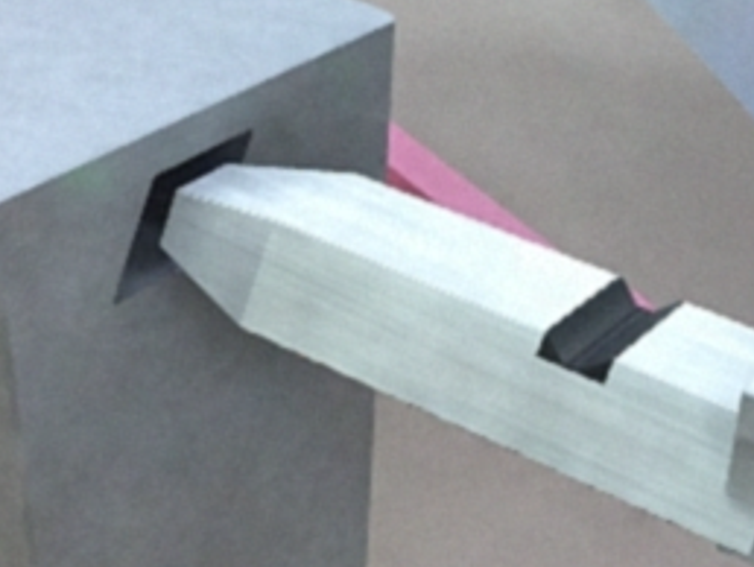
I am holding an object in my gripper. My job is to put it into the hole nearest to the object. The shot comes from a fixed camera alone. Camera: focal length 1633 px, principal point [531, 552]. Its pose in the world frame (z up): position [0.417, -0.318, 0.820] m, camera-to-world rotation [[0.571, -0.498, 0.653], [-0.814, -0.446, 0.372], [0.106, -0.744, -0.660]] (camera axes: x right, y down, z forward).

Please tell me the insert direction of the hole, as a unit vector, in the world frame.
[0.00, 1.00, 0.00]
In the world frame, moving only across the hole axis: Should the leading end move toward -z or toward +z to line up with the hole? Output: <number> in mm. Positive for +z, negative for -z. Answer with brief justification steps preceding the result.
Move toward the bottom of the picture ≈ 1.2 mm, along [-0.64, 0.00, -0.77]
Move away from the viewer ≈ 0.9 mm, along [0.77, 0.00, -0.64]
z: 1.2 × -0.77 + 0.9 × -0.64 = -1.5 mm
Final answer: -1.5
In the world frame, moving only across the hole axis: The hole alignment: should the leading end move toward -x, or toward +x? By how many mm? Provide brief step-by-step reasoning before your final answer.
Move toward the bottom of the picture ≈ 1.2 mm, along [-0.64, 0.00, -0.77]
Move away from the viewer ≈ 0.9 mm, along [0.77, 0.00, -0.64]
x: 1.2 × -0.64 + 0.9 × 0.77 = -0.1 mm
Final answer: -x, 0.1 mm
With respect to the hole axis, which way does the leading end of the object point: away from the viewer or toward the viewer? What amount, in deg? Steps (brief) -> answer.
Leading end at [191, 204]
50 mm back along its center line: [698, 417]
If it were straight, that would be at [688, 451]
The difference has a component of 5.6 px toward the viewer
At about 4.36 px/mm, that's 5.6 / 4.36 = 1.3 mm
Its rear end leans asin(1.3 / 50) = 1° that way, so its leading end points away from the viewer
Final answer: Away, 1°
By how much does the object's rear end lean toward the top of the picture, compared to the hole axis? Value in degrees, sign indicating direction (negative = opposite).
3
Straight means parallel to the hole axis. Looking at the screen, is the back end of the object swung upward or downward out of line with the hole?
upward
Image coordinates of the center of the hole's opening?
[183, 215]
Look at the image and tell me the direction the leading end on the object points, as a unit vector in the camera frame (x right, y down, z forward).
[-0.83, -0.40, 0.40]
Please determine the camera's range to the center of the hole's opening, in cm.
14.7 cm
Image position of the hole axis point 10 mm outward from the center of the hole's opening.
[271, 259]
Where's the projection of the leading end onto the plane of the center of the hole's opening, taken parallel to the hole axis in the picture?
[183, 200]
